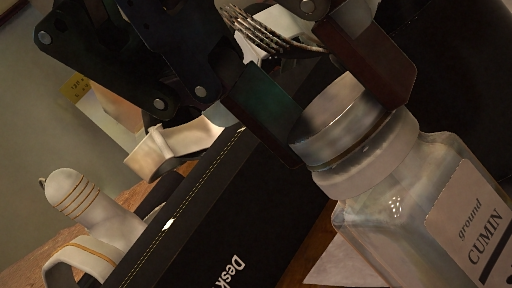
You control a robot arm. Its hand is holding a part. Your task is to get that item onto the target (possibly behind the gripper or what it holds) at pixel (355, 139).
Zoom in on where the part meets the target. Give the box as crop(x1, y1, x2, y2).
crop(300, 50, 460, 210)
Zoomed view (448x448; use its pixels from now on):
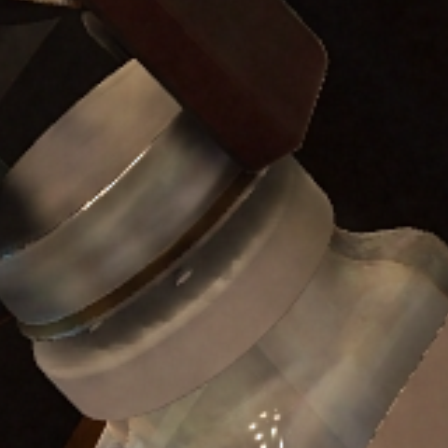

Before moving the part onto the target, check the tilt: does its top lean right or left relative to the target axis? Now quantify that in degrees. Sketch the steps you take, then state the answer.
Bottom at [153, 215]
10 mm back along its center line: [100, 158]
If it were straight, that would be at [103, 158]
The difference has a component of 2.0 px left
At about 8.19 px/mm, that's 2.0 / 8.19 = 0.2 mm
Its top leans asin(0.2 / 10) = 1° that way, so its bottom points right
Answer: left, 1°

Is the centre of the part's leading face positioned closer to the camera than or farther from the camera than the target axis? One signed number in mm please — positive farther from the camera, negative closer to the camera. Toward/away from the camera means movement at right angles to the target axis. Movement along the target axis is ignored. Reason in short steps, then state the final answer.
Bottom at [153, 215], target at [154, 250]
Gap along the axis ≈ 2.4 mm
Pushed straight on, it lands at [165, 228]
Its miss has a component of 9.2 px farther from the camera
Scale that way ≈ 2.96 px/mm
Offset = 9.2 / 2.96 = 3.1 mm
Answer: 3.1

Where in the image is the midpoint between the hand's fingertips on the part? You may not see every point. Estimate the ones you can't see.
[155, 209]

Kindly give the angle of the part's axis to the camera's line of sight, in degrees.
73°

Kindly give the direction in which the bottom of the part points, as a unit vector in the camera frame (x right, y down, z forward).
[0.69, 0.70, 0.21]

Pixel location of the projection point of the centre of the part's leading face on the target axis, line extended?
[142, 237]

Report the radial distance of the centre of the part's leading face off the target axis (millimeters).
4.2 mm
